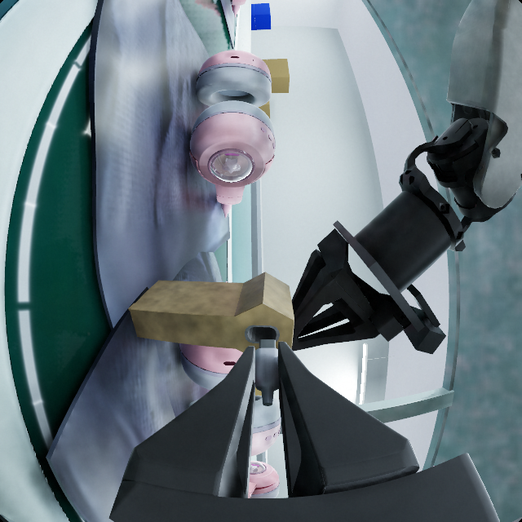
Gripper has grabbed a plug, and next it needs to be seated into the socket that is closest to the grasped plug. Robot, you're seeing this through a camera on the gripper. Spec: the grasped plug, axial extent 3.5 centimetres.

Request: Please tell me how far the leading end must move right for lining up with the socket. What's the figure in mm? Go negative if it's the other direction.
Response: -2.8

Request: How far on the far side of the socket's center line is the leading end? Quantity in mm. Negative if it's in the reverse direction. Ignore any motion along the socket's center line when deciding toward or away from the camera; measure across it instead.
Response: -0.2

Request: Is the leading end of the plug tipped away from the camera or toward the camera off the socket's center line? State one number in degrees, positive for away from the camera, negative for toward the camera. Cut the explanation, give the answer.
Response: -17

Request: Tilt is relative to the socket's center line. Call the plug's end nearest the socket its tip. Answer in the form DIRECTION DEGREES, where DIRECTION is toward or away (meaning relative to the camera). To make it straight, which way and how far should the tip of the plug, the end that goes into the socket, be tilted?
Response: away 17
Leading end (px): x=267, y=340
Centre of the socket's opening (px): x=262, y=334
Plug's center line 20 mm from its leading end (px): x=267, y=375
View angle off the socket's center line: 34°
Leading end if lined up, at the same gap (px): x=261, y=340
